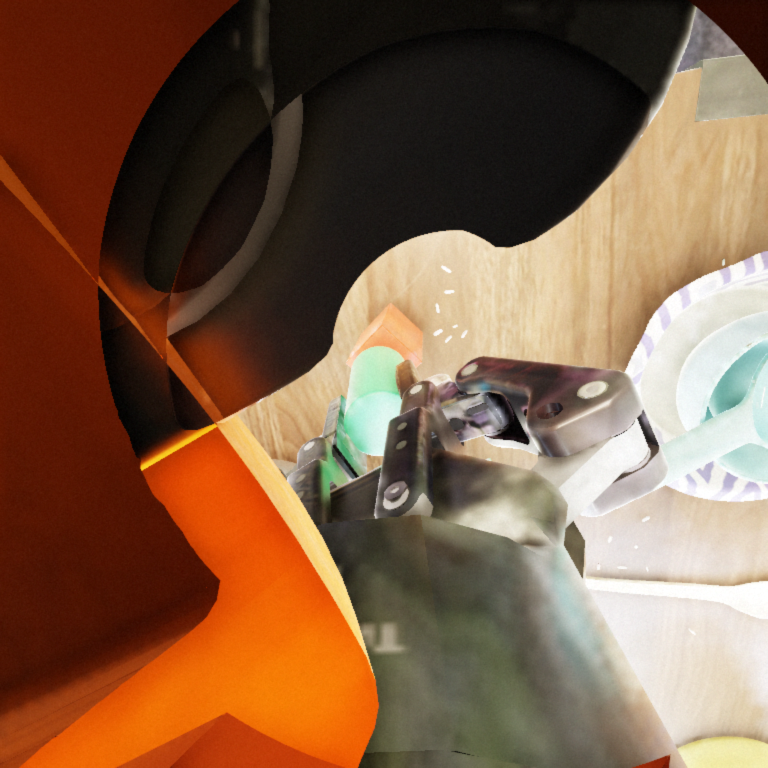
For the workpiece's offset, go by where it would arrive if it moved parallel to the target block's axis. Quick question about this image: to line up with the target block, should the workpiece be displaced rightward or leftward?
It should be displaced rightward.

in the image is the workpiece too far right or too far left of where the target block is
too far left

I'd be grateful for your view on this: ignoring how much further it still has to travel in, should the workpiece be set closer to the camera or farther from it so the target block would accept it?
closer

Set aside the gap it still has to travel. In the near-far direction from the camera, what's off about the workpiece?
It's too far from the camera.

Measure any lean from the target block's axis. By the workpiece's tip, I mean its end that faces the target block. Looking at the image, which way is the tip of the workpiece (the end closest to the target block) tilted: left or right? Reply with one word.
left
